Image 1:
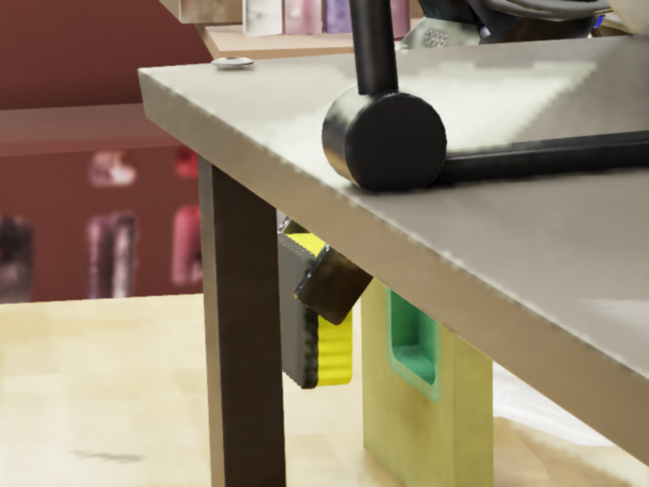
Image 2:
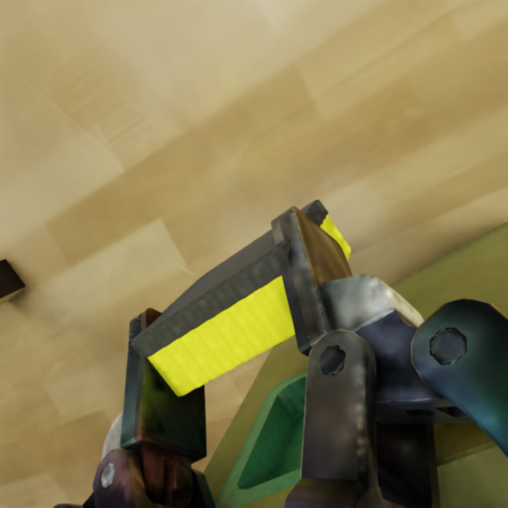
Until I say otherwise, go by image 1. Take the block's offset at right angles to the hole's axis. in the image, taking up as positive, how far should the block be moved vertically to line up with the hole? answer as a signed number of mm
-2.5 mm
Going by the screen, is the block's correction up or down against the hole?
The correction is down on the screen.
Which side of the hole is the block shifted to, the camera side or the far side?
The far side, 1.1 mm.
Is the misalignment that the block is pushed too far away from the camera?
Yes
